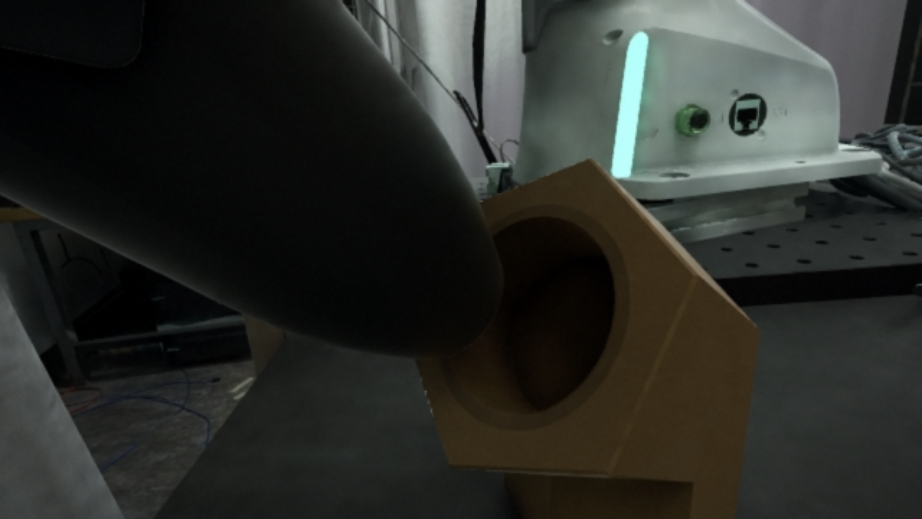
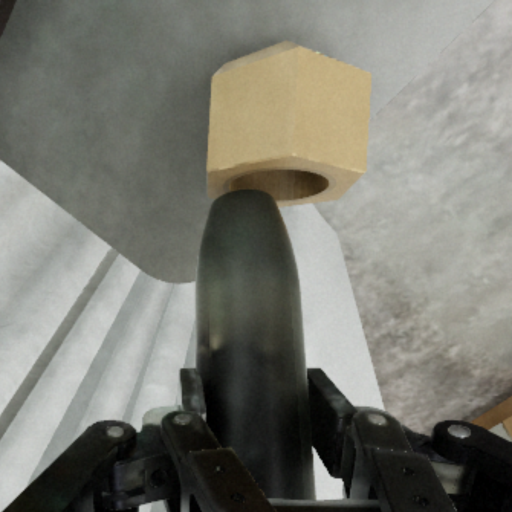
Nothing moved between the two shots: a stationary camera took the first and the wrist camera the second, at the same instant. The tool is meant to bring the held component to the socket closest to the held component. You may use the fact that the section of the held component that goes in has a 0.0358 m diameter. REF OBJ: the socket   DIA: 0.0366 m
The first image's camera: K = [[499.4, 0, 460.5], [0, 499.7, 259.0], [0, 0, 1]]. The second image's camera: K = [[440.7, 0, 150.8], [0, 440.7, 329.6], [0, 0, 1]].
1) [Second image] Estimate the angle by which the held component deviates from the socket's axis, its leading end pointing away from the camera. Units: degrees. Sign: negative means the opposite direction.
+12

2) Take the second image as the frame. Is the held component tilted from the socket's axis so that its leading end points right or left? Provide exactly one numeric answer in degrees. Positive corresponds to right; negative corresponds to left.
-6

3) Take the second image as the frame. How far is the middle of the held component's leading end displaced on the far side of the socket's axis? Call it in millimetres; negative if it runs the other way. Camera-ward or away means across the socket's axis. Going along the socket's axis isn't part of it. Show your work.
The second image: leading end at [242, 203], socket at [277, 187]
The first image: leading end at [448, 299], socket at [519, 310]
Let g be the gap along the axis, d the offset away from the second image's camera, and s the offset to the right in the second image
s ≈ -13.0 mm
In the second image it looks 5.7 mm out along the axis: 0.95 g + 0.31 d + 0.01 s = 5.7
In the first image it looks 3.7 mm across the axis (down is positive): 1.0 d - 0.07 s = 3.7
Solving: g = 5.2 mm, d = 2.8 mm
Answer: +2.8
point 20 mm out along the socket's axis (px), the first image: [443, 276]
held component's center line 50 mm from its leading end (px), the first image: [232, 123]
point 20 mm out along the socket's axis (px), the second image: [274, 239]
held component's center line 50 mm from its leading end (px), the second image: [247, 326]
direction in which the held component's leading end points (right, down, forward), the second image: [0.00, -0.98, 0.21]
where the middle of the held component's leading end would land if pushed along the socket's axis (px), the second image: [242, 189]
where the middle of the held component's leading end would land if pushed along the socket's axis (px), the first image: [466, 307]

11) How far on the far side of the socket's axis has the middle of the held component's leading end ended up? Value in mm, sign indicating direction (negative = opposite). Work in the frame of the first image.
+12.9

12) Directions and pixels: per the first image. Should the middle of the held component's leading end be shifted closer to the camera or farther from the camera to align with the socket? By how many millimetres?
closer, 12.9 mm
